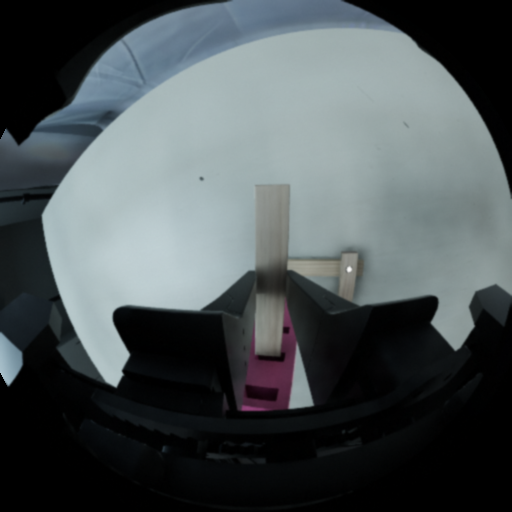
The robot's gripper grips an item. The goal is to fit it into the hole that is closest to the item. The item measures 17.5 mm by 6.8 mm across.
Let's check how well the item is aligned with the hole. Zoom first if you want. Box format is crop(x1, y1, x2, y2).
crop(230, 270, 350, 390)
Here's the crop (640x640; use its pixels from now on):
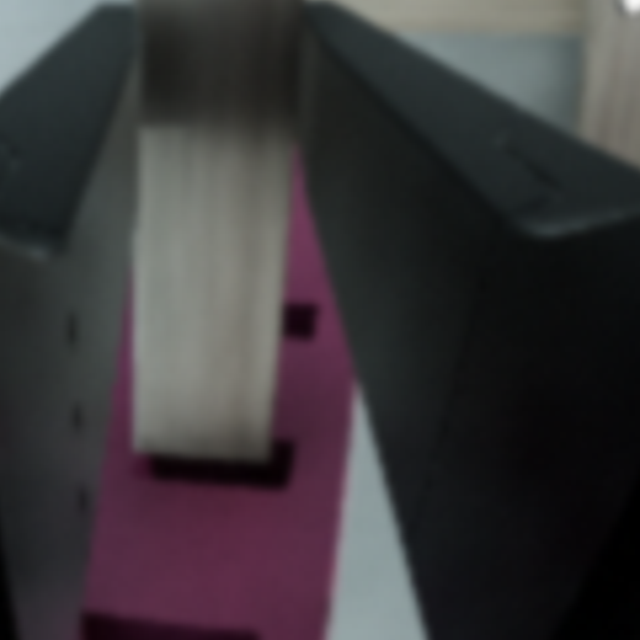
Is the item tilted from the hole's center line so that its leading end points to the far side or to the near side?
far side
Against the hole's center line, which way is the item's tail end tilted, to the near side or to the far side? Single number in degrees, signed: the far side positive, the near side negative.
-4
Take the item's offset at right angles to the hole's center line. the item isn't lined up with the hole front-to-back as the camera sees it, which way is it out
back, away from the camera
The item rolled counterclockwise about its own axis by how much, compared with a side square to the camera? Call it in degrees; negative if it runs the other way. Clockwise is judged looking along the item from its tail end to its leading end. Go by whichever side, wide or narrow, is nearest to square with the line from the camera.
-1
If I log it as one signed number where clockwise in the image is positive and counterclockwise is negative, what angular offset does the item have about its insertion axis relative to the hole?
-8°
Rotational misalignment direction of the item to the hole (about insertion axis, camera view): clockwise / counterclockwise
counterclockwise
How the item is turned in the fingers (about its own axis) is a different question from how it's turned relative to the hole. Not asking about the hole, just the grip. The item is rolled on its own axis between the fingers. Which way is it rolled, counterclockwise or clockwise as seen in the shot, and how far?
Clockwise, 7°
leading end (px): [203, 443]
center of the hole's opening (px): [215, 459]
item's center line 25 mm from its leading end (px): [209, 301]
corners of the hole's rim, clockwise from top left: [147, 429], [296, 440], [288, 490], [130, 476]
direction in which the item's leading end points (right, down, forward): [0.00, 0.96, 0.29]
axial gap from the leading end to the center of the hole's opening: 1.1 mm
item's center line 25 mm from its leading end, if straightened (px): [195, 293]
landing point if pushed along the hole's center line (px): [203, 449]
